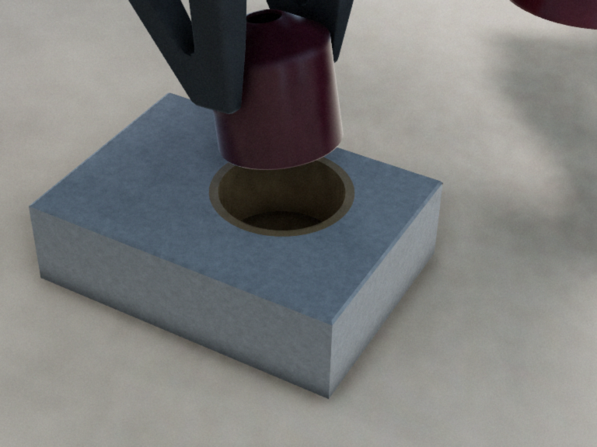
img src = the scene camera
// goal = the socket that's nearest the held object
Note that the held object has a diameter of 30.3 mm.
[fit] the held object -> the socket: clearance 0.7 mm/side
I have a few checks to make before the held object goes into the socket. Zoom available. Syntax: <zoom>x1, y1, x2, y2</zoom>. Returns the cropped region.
<zoom>120, 0, 460, 340</zoom>
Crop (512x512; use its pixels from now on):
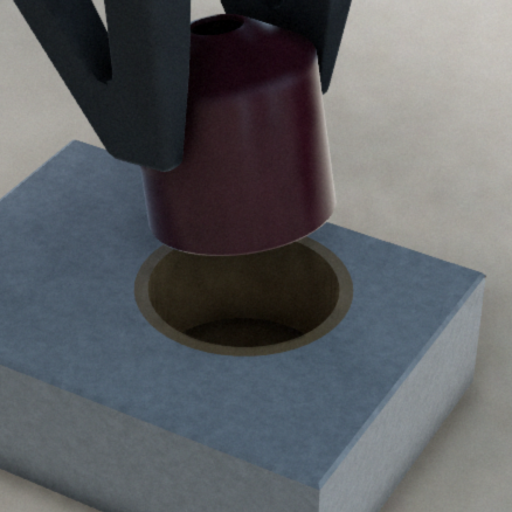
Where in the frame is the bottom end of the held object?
(242, 212)
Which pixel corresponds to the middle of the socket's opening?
(243, 286)
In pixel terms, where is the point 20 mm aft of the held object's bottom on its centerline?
(226, 97)
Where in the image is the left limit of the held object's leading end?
(149, 223)
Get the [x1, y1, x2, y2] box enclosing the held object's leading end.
[148, 172, 335, 257]
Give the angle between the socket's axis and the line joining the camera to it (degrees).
53.0
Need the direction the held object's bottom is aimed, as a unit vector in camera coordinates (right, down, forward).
[0.12, 0.86, 0.50]
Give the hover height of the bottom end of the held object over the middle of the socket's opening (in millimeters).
14.6
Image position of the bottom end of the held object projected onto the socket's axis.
(244, 214)
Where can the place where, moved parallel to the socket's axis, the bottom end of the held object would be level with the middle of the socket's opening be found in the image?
(241, 285)
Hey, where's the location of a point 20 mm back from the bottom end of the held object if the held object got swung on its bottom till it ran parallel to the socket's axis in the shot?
(243, 105)
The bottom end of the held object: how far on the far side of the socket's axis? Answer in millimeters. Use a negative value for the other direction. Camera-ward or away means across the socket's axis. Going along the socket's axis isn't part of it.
0.5
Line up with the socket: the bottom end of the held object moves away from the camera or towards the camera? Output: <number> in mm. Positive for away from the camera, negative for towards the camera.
-0.5
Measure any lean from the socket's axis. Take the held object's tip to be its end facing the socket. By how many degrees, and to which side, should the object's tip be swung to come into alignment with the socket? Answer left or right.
7.7 degrees, left
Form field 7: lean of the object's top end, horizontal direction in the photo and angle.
Left, 7.7°
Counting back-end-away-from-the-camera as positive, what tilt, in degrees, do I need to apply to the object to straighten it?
-8.7 degrees
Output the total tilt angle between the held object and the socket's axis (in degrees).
11.6
